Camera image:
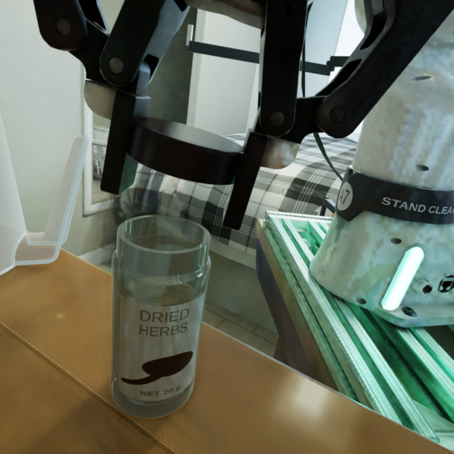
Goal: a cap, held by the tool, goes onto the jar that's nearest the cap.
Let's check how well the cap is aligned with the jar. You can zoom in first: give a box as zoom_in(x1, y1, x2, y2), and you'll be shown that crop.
zoom_in(80, 100, 270, 290)
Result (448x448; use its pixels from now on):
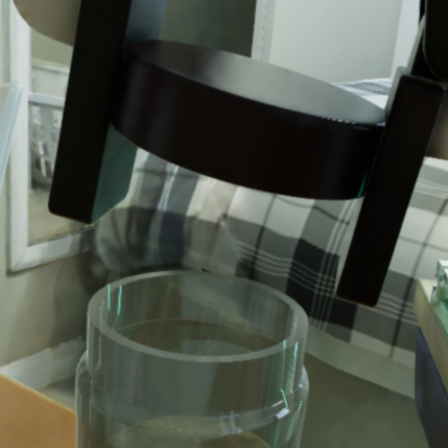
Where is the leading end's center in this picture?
(246, 150)
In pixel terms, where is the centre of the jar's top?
(201, 310)
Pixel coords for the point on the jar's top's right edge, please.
(309, 320)
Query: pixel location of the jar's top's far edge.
(206, 271)
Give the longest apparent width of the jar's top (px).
221
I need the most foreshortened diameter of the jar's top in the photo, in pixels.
90
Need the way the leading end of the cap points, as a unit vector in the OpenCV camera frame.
[-0.28, 0.89, 0.37]
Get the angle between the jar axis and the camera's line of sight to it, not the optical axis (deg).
66
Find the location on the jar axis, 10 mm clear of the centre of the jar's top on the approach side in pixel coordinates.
(205, 258)
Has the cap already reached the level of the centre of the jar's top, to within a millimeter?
no
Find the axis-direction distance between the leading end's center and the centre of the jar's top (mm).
29.2
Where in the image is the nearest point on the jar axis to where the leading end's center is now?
(214, 148)
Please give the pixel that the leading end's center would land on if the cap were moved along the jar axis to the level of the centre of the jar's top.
(230, 310)
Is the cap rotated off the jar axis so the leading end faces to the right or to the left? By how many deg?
8° left
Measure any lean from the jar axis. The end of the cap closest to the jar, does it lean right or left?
It leans left.
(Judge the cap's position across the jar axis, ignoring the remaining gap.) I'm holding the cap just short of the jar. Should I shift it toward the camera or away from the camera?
I should shift it toward the camera.
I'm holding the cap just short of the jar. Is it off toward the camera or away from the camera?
It's off away from the camera.
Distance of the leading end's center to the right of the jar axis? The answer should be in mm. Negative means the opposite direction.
5.1
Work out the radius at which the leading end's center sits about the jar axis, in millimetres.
5.3
